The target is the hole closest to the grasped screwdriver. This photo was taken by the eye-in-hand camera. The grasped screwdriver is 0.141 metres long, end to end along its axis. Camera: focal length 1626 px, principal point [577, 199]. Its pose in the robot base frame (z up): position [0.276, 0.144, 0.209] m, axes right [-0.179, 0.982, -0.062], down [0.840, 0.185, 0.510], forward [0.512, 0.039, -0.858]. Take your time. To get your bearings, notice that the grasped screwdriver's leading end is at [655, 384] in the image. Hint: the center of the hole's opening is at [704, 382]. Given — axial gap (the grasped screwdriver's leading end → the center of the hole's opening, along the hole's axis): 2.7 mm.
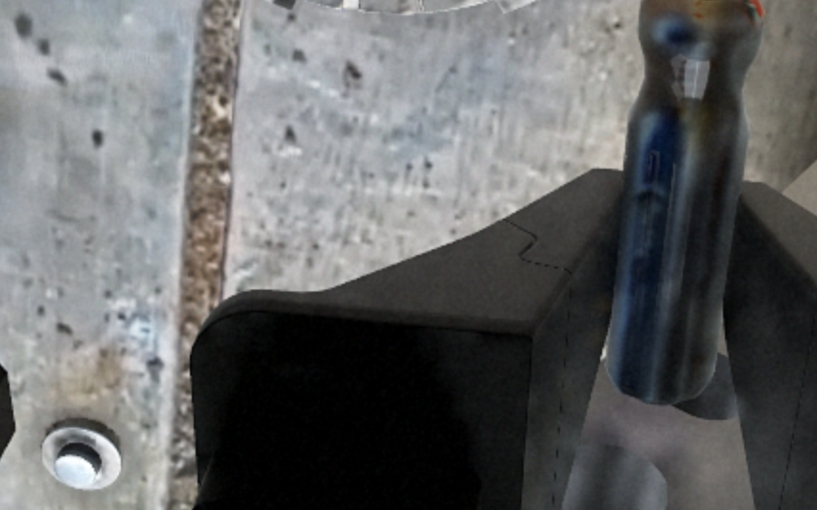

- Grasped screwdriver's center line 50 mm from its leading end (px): [700, 44]
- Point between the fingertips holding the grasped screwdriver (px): [681, 200]
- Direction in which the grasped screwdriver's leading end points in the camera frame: [-0.08, 0.85, 0.52]
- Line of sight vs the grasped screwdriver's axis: 52.7°
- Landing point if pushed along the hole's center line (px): [651, 400]
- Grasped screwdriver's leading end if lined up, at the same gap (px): [708, 367]
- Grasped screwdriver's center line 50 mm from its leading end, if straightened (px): [743, 49]
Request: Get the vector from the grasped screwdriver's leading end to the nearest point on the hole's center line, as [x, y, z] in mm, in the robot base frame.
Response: [0.0, 7.2, -6.1]
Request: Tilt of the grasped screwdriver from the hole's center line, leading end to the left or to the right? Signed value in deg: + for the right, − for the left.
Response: 5.6
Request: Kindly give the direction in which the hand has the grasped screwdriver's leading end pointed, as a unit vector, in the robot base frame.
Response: [0.99, 0.10, -0.01]
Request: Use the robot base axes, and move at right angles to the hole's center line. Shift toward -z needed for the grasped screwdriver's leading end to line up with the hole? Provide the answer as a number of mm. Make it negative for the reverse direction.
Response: 6.1
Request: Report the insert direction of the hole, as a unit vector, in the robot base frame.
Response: [1.00, 0.00, 0.00]
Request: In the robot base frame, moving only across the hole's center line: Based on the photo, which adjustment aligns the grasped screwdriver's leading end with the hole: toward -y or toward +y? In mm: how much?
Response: +y, 7.2 mm
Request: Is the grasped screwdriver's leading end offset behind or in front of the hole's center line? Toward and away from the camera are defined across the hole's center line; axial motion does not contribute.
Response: In front
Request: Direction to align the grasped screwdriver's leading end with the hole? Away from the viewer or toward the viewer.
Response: Away
